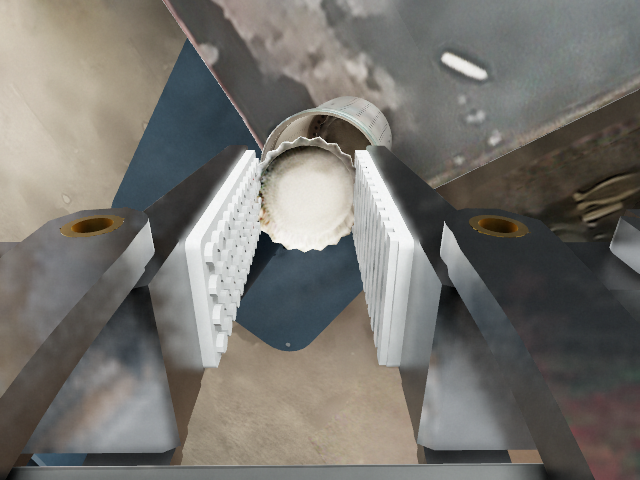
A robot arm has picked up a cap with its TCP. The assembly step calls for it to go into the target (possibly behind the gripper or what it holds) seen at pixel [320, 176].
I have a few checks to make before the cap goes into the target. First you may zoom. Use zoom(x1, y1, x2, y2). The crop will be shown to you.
zoom(220, 50, 480, 310)
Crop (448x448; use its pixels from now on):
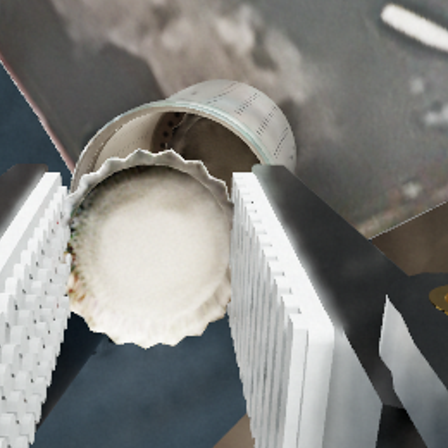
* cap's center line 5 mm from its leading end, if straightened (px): [141, 255]
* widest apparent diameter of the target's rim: 214 px
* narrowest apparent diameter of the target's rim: 201 px
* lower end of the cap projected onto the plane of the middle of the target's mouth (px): [172, 217]
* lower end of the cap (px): [150, 244]
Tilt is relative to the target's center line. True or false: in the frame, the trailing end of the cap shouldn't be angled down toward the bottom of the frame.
False
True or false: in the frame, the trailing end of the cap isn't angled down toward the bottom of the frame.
True
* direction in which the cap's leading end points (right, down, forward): [-0.01, -0.35, 0.94]
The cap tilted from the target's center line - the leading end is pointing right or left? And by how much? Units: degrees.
left, 14°
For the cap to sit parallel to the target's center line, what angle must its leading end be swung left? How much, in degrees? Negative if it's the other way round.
-14
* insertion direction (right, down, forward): [0.22, -0.41, 0.88]
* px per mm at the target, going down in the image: 5.7
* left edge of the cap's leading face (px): [66, 243]
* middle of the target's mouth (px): [172, 217]
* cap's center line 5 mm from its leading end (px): [149, 252]
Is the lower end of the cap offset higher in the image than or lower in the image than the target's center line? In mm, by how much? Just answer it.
higher, 0.1 mm
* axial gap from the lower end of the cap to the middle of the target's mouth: 15.4 mm
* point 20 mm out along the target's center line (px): [142, 254]
